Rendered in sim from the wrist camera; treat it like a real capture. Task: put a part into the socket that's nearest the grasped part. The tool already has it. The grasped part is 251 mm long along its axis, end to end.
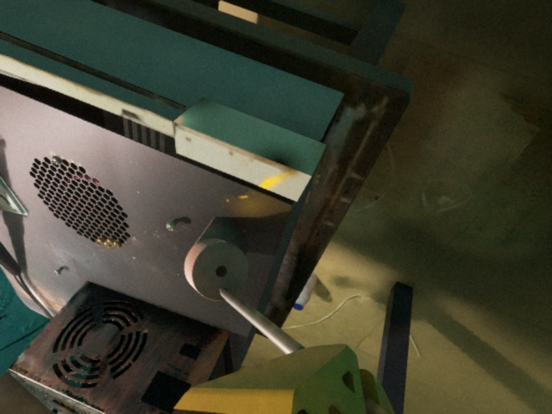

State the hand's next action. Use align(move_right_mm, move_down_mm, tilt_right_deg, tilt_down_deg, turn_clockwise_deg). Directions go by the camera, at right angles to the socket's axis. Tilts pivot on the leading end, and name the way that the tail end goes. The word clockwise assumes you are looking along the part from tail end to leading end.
align(0.9, -8.4, 0, -1, 0)

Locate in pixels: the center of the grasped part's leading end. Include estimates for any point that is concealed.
x=220, y=289

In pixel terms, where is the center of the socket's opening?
x=221, y=271

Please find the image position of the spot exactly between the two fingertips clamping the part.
x=337, y=359

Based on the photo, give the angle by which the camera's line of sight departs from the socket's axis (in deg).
21 degrees

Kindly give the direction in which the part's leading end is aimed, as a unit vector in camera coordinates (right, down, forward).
[-0.44, -0.05, 0.89]

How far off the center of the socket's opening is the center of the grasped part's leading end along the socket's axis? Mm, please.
2.0 mm

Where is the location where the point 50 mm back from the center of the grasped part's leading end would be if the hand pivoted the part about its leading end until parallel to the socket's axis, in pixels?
x=261, y=320

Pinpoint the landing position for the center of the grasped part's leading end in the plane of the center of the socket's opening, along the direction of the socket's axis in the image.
x=219, y=288

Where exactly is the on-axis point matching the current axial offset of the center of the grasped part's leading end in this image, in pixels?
x=222, y=272

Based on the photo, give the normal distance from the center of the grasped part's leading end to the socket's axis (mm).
8.5 mm

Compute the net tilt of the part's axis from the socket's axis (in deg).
1 degree
